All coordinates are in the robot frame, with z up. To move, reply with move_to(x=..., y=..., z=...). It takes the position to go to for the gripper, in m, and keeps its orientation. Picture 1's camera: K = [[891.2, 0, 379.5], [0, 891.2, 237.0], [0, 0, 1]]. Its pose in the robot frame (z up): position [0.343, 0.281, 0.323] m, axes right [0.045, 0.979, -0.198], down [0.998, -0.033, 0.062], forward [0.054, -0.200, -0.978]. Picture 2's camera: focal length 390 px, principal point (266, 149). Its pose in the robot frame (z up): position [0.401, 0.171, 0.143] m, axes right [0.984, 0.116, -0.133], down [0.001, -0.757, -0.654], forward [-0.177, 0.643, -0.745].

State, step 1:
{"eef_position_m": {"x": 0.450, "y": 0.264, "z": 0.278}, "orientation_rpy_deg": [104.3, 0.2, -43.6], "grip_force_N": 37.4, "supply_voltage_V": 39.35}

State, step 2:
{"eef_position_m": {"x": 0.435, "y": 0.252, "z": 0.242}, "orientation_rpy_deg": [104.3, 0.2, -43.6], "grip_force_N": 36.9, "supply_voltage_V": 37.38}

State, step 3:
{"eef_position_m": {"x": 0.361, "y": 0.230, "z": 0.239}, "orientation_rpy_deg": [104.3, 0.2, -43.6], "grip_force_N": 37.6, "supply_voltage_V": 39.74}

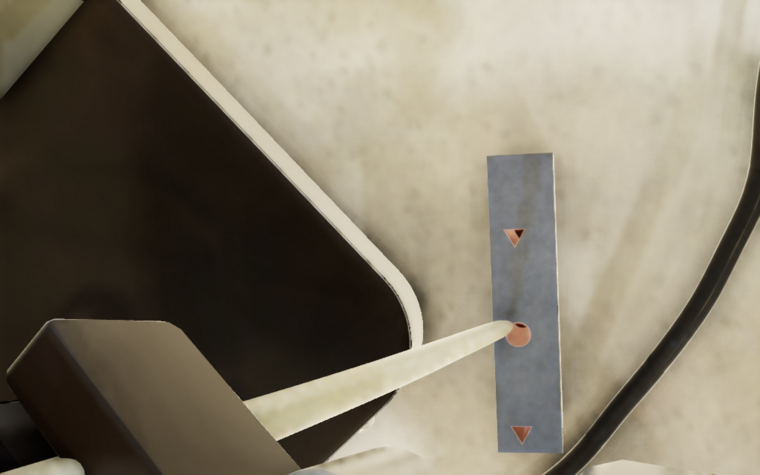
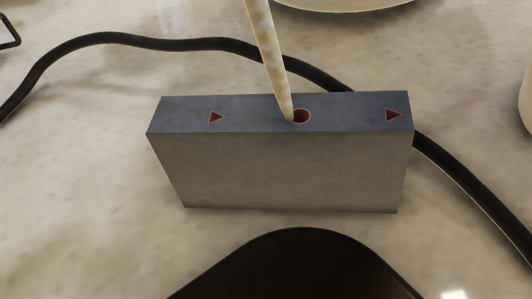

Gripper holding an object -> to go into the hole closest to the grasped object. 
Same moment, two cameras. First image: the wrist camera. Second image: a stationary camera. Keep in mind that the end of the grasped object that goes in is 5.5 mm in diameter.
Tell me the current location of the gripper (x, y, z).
{"x": 0.361, "y": 0.230, "z": 0.239}

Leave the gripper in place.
move_to(x=0.361, y=0.230, z=0.239)

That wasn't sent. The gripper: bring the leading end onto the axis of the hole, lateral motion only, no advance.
move_to(x=0.364, y=0.233, z=0.239)
